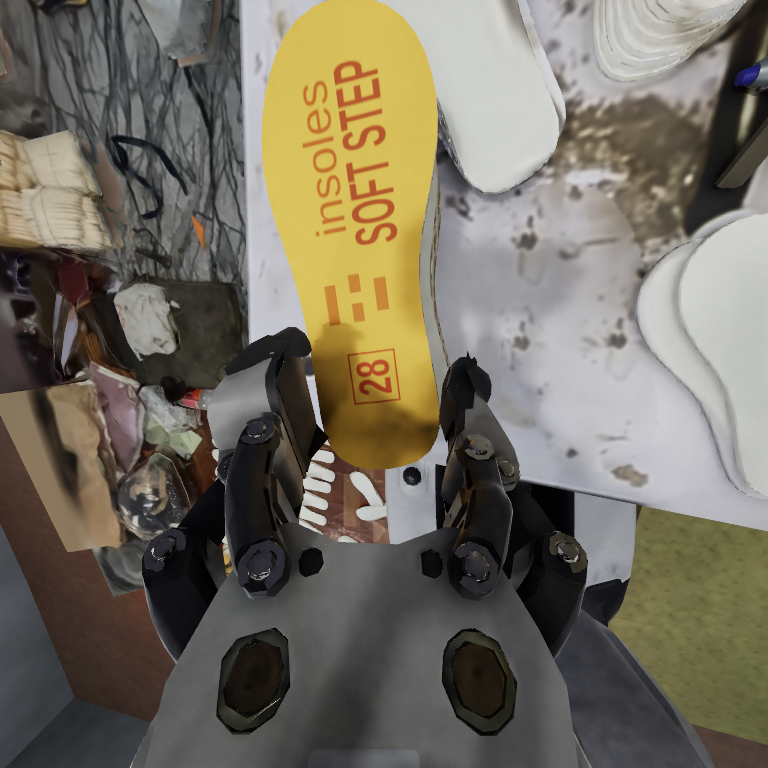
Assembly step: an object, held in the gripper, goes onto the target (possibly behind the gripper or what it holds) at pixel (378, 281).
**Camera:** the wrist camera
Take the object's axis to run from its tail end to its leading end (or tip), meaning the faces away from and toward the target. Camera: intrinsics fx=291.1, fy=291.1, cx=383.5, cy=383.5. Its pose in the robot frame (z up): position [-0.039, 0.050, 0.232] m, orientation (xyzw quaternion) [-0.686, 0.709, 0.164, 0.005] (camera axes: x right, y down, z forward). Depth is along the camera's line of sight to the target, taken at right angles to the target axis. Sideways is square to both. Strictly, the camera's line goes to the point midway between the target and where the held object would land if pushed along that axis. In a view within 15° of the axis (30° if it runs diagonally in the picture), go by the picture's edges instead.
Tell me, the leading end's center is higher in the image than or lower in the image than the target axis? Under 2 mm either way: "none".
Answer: higher
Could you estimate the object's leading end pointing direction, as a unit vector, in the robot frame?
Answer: [-0.09, 0.09, -0.99]
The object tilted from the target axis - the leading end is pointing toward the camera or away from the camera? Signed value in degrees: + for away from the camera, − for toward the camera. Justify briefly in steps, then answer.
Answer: Leading end at (353, 260)
10 mm back along its center line: (347, 253)
If it were straight, that would be at (345, 256)
The difference has a component of 0.9 px toward the camera
At about 2.3 px/mm, that's 0.9 / 2.3 = 0.4 mm
Its tail end leans asin(0.4 / 10) = 2° that way, so its leading end points away from the camera
Final answer: +2
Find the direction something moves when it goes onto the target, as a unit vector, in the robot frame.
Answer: [0.00, 0.00, -1.00]
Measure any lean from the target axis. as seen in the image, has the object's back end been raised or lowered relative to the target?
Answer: it's been raised.
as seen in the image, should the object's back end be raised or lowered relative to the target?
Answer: it should be lowered.
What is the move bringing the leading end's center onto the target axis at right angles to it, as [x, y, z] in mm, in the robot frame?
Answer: [-4.9, -1.3, 0.0]
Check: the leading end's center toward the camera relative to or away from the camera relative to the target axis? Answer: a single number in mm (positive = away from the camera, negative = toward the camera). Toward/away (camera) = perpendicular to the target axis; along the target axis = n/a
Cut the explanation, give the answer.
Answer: +3.6
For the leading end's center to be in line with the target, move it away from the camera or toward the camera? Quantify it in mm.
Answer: 3.6 mm toward
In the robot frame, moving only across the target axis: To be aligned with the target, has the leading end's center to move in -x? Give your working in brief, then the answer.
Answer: Move down in the image ≈ 3.7 mm, along [-0.88, 0.48, 0.00]
Move away from the camera ≈ -3.6 mm, along [0.48, 0.88, 0.00]
x: 3.7 × -0.88 + -3.6 × 0.48 = -5.0 mm
Final answer: yes
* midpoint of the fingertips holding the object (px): (379, 366)
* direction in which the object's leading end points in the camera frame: [0.14, -0.14, 0.98]
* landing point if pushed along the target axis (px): (375, 272)
